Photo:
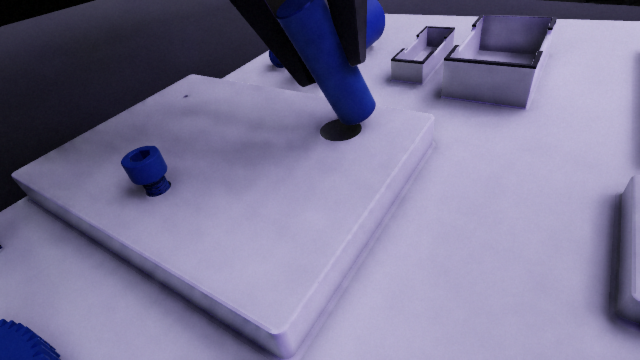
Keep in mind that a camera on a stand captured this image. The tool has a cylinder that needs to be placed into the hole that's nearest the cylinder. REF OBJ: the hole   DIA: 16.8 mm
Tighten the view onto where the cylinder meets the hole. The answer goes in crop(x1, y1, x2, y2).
crop(230, 0, 470, 240)
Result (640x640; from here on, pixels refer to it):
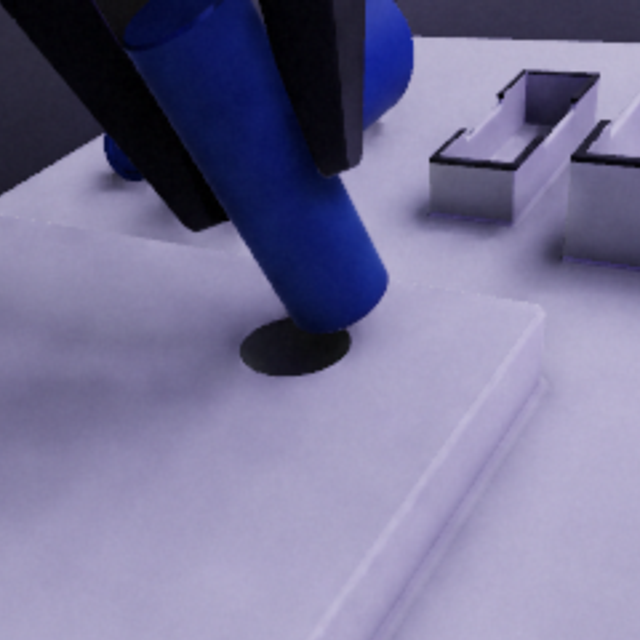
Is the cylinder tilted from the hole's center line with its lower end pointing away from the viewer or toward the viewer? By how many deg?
Away, 9°
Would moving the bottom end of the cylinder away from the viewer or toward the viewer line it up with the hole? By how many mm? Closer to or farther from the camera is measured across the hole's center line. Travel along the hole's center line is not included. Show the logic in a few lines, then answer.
Lower end at [340, 297], hole at [294, 344]
Gap along the axis ≈ 3.7 mm
Pushed straight in, it lands at [342, 318]
Its miss has a component of 20.9 px away from the viewer
Scale that way ≈ 3.38 px/mm
Offset = 20.9 / 3.38 = 6.2 mm
Final answer: Toward, 6.2 mm
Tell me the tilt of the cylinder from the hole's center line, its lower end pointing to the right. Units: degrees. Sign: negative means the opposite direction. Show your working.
Lower end at [340, 297]
30 mm back along its center line: [250, 136]
If it were straight, that would be at [324, 99]
The difference has a component of 77.4 px to the left
At about 7.52 px/mm, that's 77.4 / 7.52 = 10.3 mm
Its tail end leans asin(10.3 / 30) = 20° that way, so its lower end points to the right
Final answer: 20
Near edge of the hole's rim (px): [296, 375]
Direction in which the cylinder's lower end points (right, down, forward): [0.47, 0.59, 0.66]
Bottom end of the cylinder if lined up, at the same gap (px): [292, 323]
